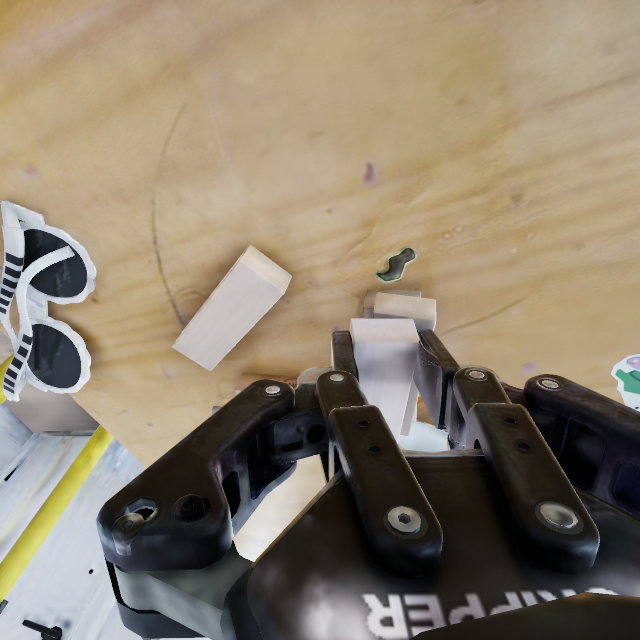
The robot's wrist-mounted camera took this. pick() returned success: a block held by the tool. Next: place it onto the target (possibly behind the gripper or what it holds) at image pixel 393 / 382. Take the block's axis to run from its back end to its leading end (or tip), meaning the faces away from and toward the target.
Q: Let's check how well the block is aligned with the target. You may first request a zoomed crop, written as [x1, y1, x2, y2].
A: [270, 280, 510, 520]
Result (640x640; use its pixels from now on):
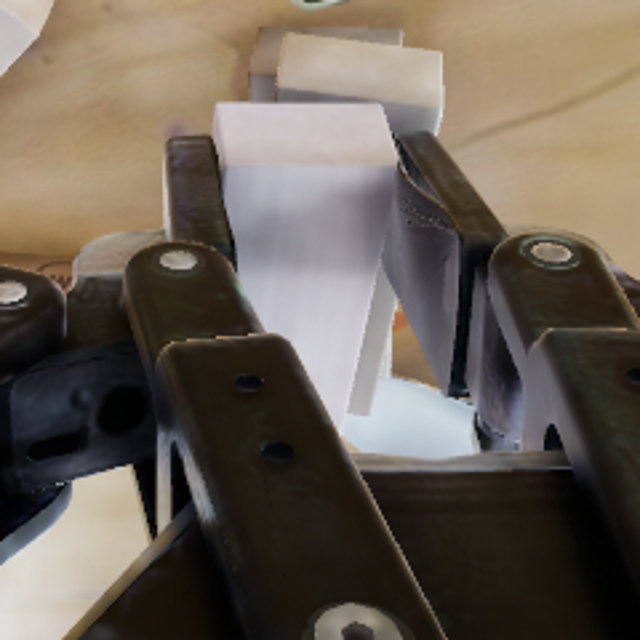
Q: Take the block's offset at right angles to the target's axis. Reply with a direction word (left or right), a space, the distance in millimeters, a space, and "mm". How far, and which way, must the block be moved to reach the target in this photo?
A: right 8.9 mm
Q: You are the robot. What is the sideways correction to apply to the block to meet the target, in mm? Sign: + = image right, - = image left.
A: +8.9 mm
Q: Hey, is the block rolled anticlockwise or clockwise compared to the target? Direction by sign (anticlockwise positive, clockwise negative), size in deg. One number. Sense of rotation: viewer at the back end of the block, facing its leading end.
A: -1
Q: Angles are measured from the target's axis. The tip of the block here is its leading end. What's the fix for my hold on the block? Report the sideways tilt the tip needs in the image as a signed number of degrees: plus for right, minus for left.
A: 13°
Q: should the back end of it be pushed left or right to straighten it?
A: left
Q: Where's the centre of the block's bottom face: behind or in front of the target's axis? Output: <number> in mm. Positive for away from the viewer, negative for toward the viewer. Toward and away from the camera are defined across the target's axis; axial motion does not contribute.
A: -0.5
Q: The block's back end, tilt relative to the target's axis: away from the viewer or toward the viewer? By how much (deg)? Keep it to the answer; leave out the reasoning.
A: Toward, 2°
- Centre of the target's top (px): (328, 272)
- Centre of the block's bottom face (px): (272, 282)
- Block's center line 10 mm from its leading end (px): (279, 328)
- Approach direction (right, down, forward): [0.20, -0.62, 0.76]
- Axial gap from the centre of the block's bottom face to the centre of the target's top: 4.4 mm
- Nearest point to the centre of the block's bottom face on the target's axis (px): (326, 292)
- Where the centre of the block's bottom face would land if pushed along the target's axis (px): (274, 262)
